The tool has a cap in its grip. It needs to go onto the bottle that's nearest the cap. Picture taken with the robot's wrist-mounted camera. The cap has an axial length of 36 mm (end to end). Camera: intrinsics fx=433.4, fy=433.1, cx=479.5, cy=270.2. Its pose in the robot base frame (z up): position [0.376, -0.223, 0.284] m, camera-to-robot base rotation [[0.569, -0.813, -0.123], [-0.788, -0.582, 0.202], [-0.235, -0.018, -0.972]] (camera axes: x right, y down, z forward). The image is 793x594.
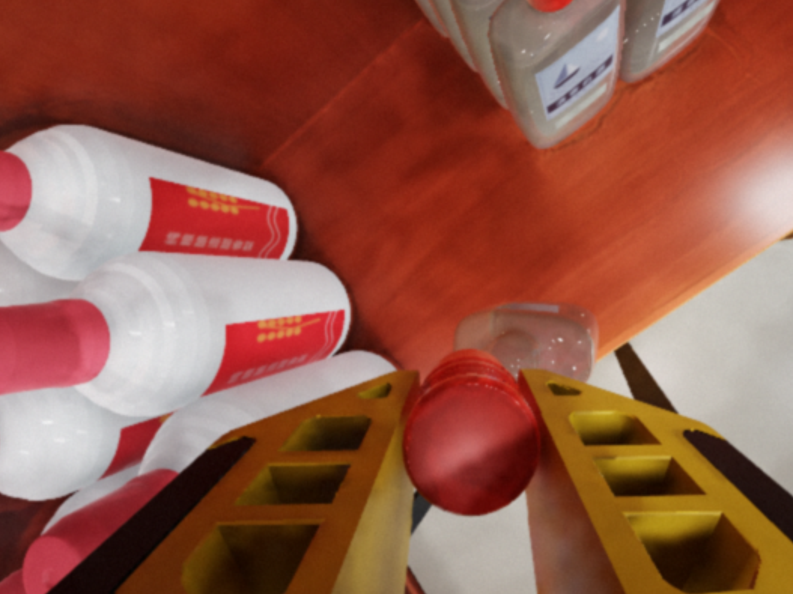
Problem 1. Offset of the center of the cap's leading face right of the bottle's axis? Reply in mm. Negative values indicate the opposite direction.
-1.8
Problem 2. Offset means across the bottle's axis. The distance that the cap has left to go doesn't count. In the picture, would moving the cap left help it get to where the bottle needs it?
No
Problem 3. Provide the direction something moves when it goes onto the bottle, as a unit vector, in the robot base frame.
[0.00, 0.00, -1.00]
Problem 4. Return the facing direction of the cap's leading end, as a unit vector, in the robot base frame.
[-0.17, 0.21, -0.96]
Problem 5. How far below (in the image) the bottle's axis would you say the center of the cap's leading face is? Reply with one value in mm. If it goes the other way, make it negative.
-1.8
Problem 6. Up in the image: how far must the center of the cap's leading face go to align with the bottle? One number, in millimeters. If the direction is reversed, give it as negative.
-1.8
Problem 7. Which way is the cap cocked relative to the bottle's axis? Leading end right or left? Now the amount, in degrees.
left, 16°
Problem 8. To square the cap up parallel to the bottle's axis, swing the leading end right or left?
right
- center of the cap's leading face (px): [469, 391]
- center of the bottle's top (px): [500, 372]
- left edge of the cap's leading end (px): [426, 391]
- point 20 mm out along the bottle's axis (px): [486, 388]
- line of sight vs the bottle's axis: 16°
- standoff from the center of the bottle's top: 30.9 mm
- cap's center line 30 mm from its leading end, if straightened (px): [425, 434]
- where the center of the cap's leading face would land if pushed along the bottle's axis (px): [494, 366]
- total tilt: 16°
